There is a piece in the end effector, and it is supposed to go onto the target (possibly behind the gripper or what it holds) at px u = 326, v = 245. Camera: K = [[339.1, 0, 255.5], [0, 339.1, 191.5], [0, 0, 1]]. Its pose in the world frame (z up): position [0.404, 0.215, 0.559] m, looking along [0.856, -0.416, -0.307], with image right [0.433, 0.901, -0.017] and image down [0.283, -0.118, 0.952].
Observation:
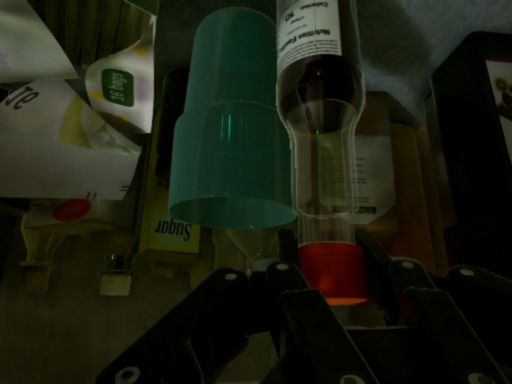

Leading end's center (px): (325, 250)
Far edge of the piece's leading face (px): (326, 258)
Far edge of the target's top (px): (326, 249)
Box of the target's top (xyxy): [298, 241, 355, 249]
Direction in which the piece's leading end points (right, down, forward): [-0.01, -0.92, 0.40]
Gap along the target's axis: 2.4 mm
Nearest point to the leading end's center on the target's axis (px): (326, 251)
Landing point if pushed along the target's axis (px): (325, 245)
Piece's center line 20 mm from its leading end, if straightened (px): (327, 296)

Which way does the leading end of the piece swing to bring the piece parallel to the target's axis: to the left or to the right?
Right

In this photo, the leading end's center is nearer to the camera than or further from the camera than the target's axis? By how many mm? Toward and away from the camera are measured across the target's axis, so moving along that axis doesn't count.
Can't tell exactly from this view: somewhere between 5.0 mm nearer and 8.0 mm further. A closer look or another angle would help.

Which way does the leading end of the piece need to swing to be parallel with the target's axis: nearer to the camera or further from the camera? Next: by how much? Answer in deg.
Nearer, 5°

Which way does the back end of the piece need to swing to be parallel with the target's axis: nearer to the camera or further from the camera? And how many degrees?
Further, 5°

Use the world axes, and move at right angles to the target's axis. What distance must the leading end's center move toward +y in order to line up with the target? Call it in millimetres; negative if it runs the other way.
0.3

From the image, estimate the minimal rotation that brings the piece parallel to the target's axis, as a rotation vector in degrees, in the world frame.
[4, 5, 0]

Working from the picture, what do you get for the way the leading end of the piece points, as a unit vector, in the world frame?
[0.08, -0.07, -0.99]
